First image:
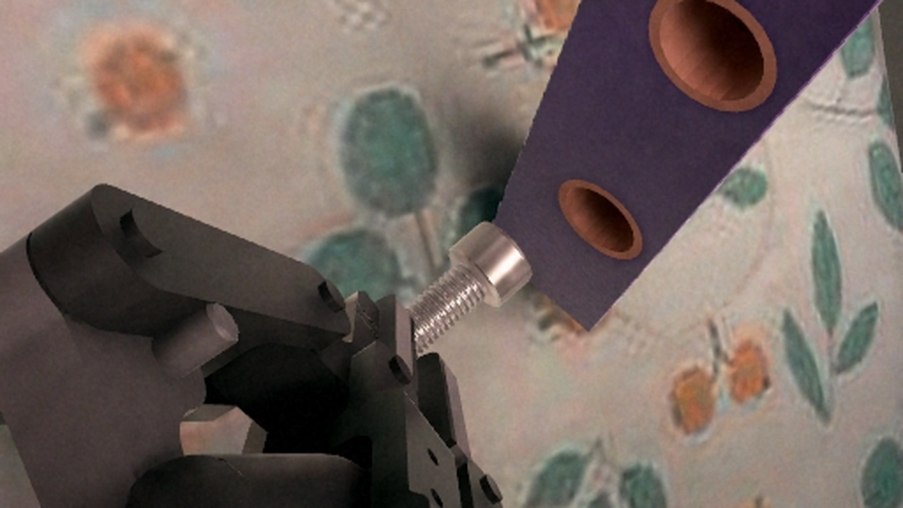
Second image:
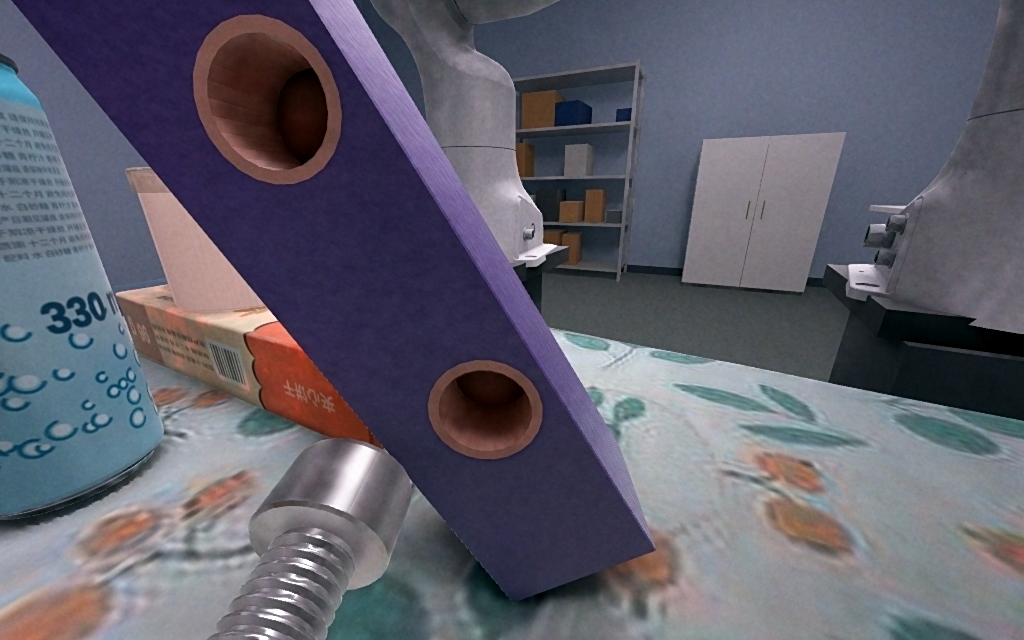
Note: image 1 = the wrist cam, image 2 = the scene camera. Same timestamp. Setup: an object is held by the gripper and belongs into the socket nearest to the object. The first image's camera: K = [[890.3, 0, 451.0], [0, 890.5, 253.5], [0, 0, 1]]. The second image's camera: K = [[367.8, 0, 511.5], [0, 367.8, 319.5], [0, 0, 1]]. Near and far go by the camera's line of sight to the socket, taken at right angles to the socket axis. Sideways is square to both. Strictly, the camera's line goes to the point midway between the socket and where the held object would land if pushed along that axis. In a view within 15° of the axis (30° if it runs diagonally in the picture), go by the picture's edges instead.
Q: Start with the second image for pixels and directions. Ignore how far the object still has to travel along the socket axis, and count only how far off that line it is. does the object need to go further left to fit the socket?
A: no

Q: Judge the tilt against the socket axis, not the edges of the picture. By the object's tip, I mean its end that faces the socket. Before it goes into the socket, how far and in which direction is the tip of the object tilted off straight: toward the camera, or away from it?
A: 6.9° toward the camera

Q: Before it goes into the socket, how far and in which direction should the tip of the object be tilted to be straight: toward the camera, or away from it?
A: 6.9° away from the camera

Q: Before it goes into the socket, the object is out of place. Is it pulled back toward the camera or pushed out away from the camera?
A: Pulled back

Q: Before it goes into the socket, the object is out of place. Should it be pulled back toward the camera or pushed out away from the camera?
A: Pushed out
